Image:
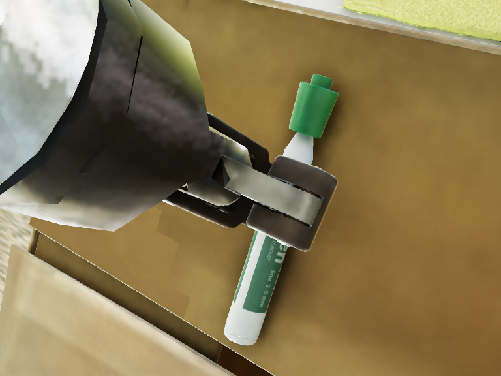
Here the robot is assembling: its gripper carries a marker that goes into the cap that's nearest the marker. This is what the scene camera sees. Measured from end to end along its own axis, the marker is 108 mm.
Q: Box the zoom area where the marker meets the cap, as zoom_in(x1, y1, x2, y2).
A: zoom_in(250, 80, 350, 180)
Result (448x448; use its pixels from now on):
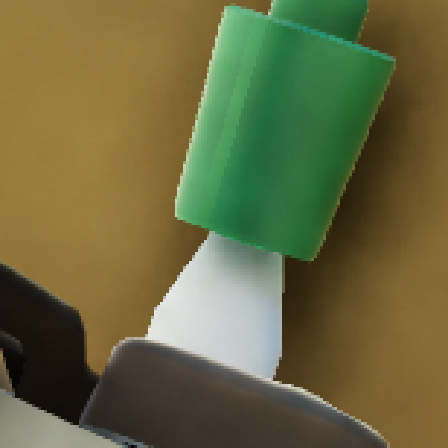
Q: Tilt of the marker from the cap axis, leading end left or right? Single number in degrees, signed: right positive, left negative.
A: -0.5
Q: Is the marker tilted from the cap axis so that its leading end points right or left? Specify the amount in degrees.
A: 0.5° left
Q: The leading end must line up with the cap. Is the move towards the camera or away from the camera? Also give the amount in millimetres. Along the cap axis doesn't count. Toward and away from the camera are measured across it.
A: Hard to tell from this view: somewhere between 22.0 mm towards and 4.0 mm away. I'd look again from closer, or from another side.
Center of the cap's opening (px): (243, 237)
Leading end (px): (247, 242)
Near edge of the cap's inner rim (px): (242, 241)
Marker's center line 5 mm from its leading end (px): (233, 286)
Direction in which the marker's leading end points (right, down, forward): [0.30, -0.94, -0.16]
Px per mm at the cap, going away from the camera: 0.5
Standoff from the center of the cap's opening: 0.3 mm
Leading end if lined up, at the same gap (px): (242, 240)
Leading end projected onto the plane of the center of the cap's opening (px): (248, 239)
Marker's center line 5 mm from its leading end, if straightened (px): (232, 286)
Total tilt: 0.8°
